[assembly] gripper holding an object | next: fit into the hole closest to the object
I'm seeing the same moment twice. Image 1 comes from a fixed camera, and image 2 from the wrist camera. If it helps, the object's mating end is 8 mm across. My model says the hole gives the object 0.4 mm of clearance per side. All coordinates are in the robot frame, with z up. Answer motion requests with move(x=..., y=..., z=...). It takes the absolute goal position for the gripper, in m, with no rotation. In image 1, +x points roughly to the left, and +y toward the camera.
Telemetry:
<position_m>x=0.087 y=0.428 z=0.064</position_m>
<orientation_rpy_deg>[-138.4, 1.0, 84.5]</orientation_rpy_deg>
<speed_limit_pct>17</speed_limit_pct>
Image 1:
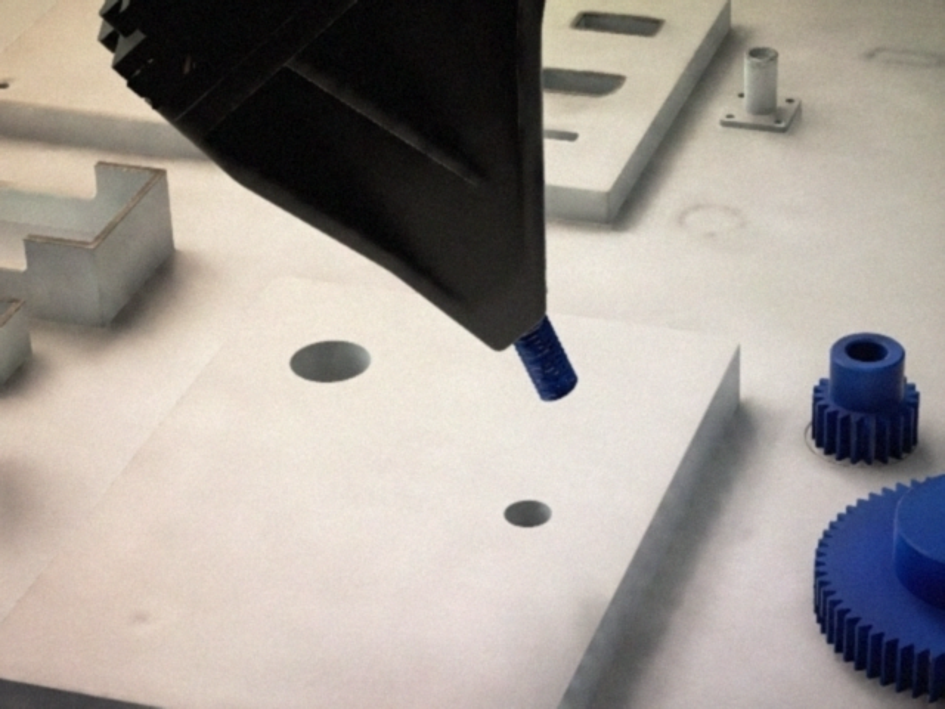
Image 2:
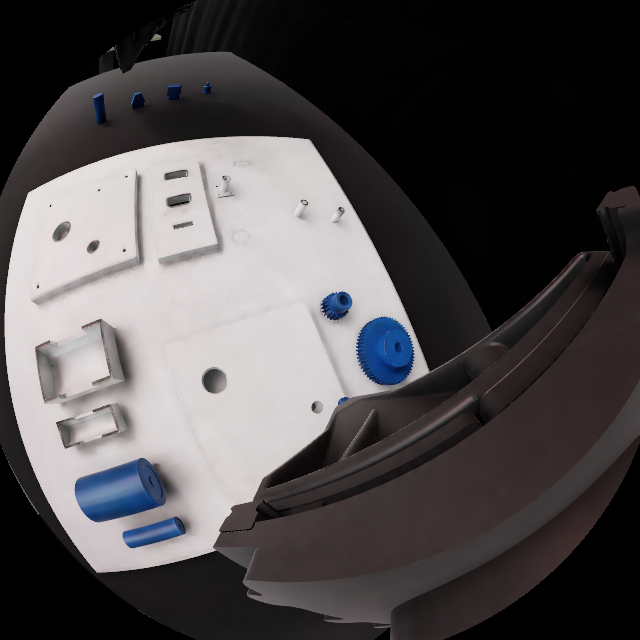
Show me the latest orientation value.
[-138.4, 1.0, 84.5]
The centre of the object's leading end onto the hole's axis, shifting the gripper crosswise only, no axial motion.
move(x=0.093, y=0.427, z=0.064)
